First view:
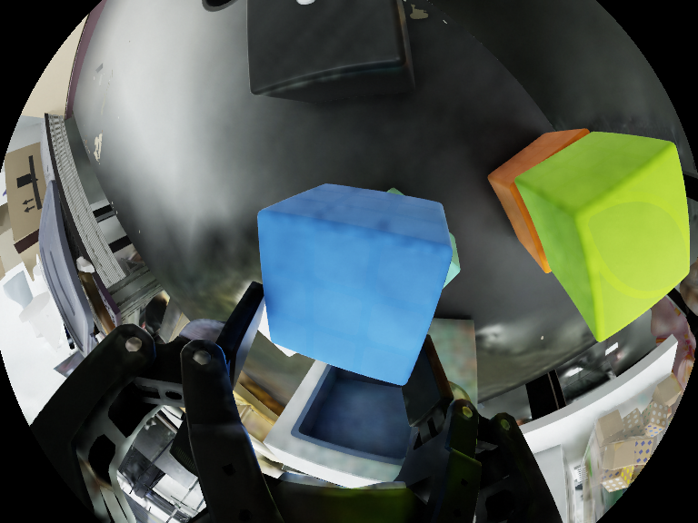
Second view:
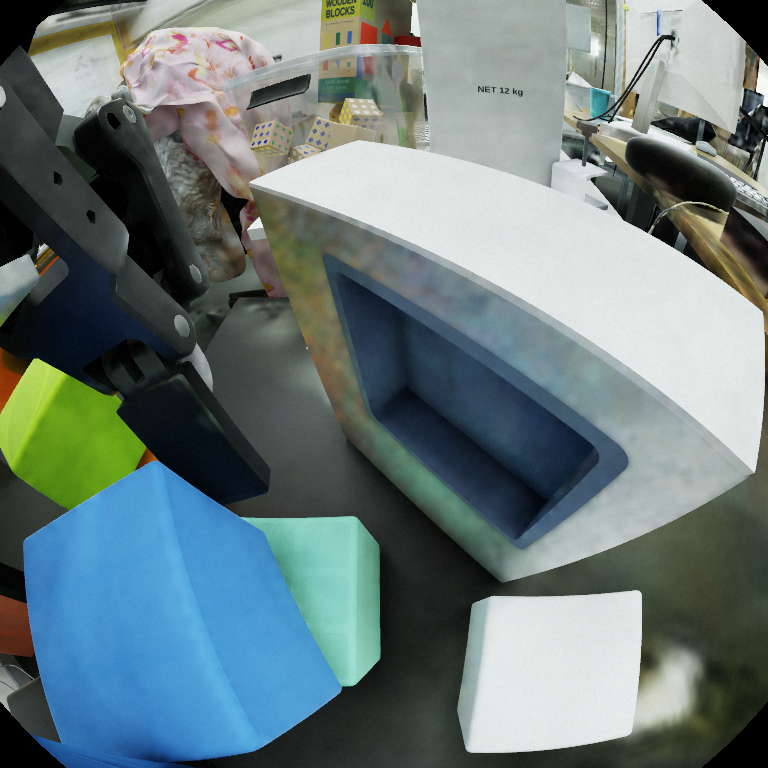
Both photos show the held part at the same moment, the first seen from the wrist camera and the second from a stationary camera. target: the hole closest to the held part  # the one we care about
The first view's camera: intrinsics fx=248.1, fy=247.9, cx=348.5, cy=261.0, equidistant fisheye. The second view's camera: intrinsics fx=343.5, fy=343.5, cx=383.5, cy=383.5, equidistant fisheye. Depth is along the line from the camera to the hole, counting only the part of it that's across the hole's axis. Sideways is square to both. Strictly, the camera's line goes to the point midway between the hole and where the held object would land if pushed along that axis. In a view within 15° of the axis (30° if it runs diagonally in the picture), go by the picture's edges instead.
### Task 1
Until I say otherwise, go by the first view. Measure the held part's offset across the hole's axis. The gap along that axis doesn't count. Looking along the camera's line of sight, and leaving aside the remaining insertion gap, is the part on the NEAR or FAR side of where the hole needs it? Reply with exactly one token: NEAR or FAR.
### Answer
FAR

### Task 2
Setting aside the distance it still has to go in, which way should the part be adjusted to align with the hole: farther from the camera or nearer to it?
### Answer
Nearer

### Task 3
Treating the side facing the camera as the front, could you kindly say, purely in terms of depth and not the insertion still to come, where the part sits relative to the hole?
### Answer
Behind it

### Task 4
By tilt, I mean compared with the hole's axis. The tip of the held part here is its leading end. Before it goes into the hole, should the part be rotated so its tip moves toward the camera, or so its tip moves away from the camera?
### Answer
It should be rotated so its tip moves toward the camera.

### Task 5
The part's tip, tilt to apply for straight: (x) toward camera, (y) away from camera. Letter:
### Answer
x

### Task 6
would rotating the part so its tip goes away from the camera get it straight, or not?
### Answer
no

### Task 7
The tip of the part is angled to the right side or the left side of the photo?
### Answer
It is angled to the left side.

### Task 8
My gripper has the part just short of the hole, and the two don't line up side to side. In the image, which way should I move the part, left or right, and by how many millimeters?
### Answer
Left, 2 mm
